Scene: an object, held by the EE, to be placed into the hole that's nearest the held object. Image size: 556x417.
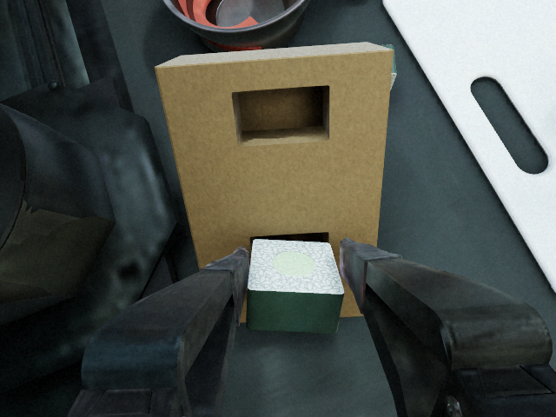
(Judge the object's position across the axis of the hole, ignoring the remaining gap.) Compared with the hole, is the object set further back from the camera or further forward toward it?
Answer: Further back
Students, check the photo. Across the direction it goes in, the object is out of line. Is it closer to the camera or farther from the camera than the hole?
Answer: Farther
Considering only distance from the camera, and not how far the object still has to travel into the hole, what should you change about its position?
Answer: Move it closer to the camera
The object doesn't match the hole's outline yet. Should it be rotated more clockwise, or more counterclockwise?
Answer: It should be rotated more counterclockwise.
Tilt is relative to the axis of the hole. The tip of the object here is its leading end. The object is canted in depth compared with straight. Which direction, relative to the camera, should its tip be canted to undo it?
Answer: Toward the camera
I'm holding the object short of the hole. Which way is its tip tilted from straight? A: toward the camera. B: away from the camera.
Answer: B
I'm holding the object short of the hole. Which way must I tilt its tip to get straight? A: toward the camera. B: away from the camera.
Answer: A
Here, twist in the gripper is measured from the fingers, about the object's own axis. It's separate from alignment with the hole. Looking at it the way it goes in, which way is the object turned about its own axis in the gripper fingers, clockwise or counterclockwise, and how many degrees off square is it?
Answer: 7° clockwise
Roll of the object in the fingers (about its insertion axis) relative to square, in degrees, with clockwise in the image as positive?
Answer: 7°
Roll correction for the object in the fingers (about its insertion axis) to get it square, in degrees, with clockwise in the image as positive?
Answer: -7°
